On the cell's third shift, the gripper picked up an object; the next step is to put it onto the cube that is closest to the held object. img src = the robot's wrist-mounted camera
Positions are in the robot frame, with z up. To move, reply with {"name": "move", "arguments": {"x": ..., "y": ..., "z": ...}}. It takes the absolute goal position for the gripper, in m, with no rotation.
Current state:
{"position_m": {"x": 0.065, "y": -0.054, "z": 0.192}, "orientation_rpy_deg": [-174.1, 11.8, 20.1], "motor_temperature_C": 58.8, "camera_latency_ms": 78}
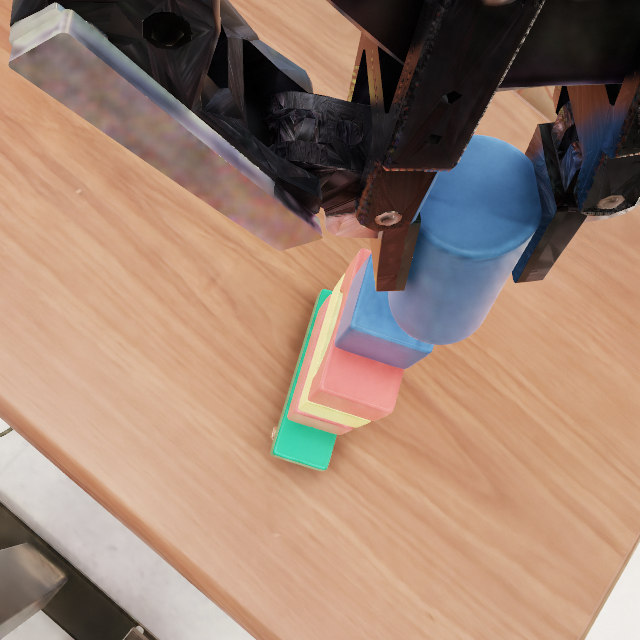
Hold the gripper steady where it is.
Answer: {"name": "move", "arguments": {"x": 0.065, "y": -0.054, "z": 0.192}}
